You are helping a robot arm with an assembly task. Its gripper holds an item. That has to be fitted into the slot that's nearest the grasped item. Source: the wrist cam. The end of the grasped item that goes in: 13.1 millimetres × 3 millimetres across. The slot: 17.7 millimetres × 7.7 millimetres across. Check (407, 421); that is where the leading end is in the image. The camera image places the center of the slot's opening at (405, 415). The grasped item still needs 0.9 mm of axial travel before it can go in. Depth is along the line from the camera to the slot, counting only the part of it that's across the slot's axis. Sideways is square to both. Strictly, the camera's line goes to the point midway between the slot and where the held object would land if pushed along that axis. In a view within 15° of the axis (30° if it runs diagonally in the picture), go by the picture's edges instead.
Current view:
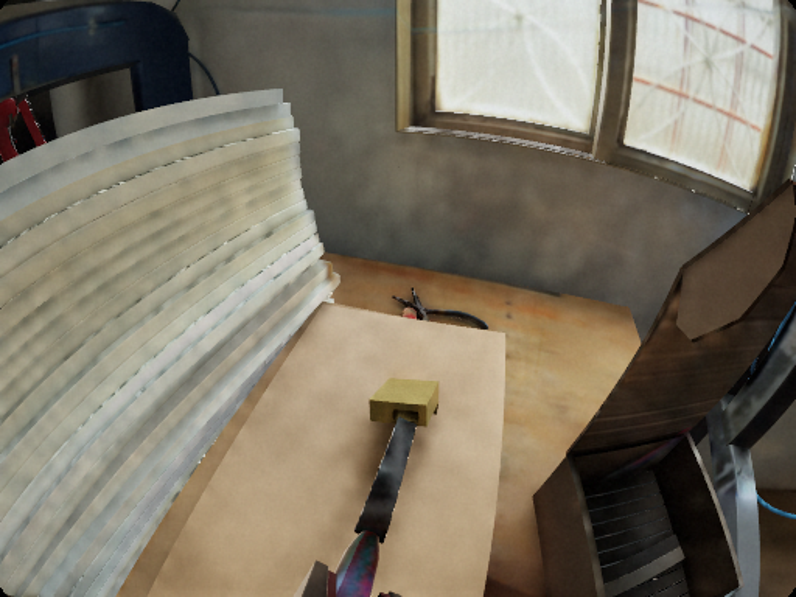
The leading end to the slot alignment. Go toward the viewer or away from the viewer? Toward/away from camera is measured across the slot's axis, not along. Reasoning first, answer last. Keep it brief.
Leading end at (407, 421), slot at (405, 415)
Gap along the axis ≈ 0.9 mm
Pushed straight in, it lands at (407, 421)
Its miss has a component of 3.8 px away from the viewer
Scale that way ≈ 1.32 px/mm
Offset = 3.8 / 1.32 = 2.9 mm
=> toward

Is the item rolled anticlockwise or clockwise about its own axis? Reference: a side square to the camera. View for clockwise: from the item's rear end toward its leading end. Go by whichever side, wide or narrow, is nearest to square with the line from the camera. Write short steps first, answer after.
Across its leading end, its midline runs from (398, 417) to (416, 426)
Square to the camera, that would run from (397, 419) to (416, 424)
So it's rolled about 9° clockwise
=> clockwise

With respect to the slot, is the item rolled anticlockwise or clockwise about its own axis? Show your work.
Across its leading end, its midline runs from (398, 417) to (416, 426)
Matched to the slot, that would run from (397, 421) to (417, 422)
So it's rolled about 25° clockwise
=> clockwise

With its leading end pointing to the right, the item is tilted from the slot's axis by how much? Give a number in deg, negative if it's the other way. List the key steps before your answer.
Leading end at (407, 421)
50 mm back along its center line: (393, 466)
If it were straight, that would be at (381, 462)
The difference has a component of 11.5 px to the right
At about 1.92 px/mm, that's 11.5 / 1.92 = 6.0 mm
Its rear end leans asin(6.0 / 50) = 7° that way, so its leading end points to the left
=> -7

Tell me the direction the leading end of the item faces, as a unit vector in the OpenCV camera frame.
[0.17, -0.14, 0.98]

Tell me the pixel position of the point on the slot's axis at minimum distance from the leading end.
(405, 416)
